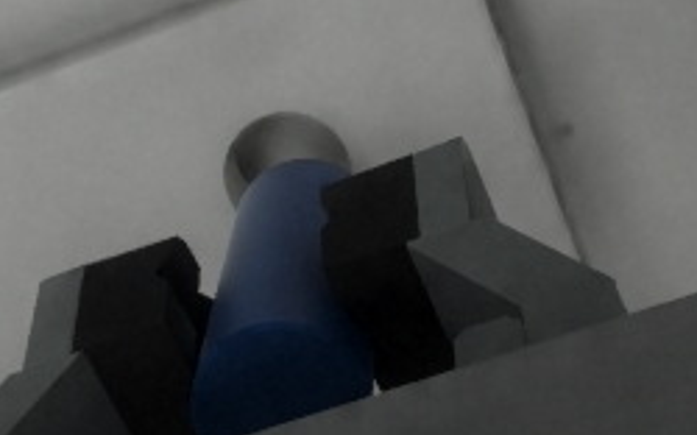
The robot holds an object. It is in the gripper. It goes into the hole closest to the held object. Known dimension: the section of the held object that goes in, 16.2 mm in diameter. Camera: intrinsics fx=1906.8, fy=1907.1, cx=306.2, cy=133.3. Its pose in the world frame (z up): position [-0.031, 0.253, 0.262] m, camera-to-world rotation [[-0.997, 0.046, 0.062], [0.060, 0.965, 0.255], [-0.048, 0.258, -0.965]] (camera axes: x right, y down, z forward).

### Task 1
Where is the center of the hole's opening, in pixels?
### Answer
[288, 174]
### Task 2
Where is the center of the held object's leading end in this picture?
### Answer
[307, 225]
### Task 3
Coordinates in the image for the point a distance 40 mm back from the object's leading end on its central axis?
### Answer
[285, 366]
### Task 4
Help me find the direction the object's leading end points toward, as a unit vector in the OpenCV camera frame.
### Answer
[0.05, -0.28, 0.96]
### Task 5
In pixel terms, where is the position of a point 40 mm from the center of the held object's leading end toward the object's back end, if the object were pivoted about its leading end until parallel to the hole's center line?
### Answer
[286, 356]
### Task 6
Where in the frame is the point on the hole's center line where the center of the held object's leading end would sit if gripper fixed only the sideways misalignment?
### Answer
[270, 260]
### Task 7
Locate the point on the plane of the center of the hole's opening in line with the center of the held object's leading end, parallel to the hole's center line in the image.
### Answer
[320, 144]
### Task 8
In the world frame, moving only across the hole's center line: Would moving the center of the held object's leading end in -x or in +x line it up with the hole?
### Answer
+x
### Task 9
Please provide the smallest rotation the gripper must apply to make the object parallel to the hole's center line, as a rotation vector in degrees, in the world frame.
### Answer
[1, 0, 0]
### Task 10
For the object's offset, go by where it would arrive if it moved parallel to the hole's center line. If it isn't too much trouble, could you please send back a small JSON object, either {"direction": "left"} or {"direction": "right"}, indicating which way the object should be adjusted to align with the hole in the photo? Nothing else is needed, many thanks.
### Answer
{"direction": "left"}
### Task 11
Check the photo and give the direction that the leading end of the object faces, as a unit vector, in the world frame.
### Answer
[0.00, -0.03, -1.00]
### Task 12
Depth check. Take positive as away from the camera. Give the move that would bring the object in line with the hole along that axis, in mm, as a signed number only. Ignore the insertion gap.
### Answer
+4.9
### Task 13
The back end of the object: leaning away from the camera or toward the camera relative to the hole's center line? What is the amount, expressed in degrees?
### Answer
Away, 1°
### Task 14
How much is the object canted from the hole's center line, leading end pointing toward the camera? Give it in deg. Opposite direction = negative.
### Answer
1
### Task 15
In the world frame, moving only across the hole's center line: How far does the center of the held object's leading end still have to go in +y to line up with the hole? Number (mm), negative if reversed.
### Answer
4.0
